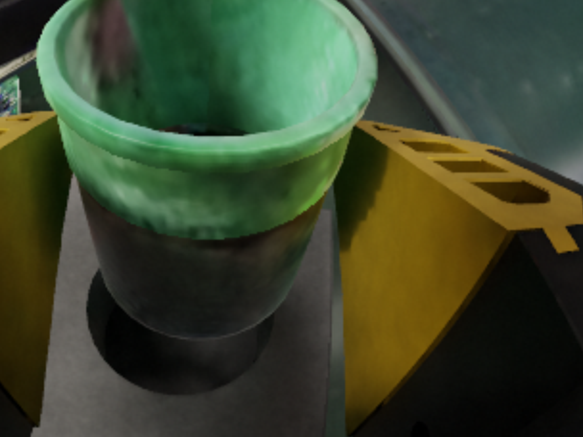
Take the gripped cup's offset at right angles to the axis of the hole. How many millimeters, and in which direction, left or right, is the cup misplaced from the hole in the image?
4.9 mm, right

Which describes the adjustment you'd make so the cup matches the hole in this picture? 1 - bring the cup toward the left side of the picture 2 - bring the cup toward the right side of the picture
1

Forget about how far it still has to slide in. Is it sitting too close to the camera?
No

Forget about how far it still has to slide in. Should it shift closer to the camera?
Yes
